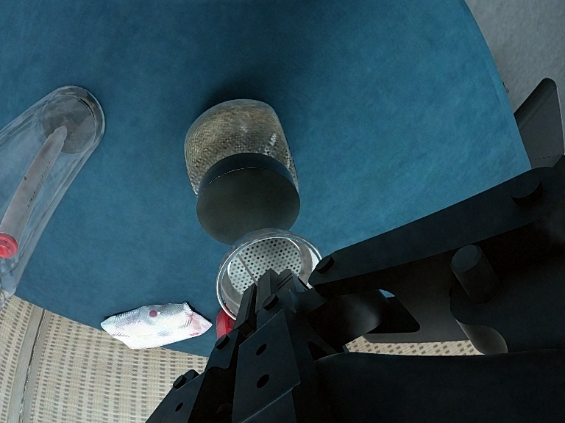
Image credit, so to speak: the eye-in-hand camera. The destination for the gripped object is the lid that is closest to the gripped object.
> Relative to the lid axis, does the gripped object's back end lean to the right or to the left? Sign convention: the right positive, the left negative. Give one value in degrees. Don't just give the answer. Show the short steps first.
Leading end at (266, 269)
10 mm back along its center line: (271, 280)
If it were straight, that would be at (269, 286)
The difference has a component of 2.9 px to the right
At about 2.17 px/mm, that's 2.9 / 2.17 = 1.3 mm
Its back end leans asin(1.3 / 10) = 7° that way, so its leading end points to the left
Answer: 7
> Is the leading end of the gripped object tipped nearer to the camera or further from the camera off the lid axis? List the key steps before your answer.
If it were straight, the gripped object would be seen about 53° from end-on
It's seen about 33° from end-on
Its back end leans 53 - 33 = 20° nearer to the camera, so its leading end points further from the camera
Answer: Further
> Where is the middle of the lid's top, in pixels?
(249, 212)
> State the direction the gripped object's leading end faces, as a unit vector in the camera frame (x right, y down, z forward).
[-0.28, -0.31, 0.91]
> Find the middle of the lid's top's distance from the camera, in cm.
17.2 cm
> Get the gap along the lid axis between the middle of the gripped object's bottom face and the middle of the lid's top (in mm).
46.3 mm
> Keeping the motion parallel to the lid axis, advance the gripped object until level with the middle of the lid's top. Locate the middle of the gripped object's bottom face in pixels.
(255, 209)
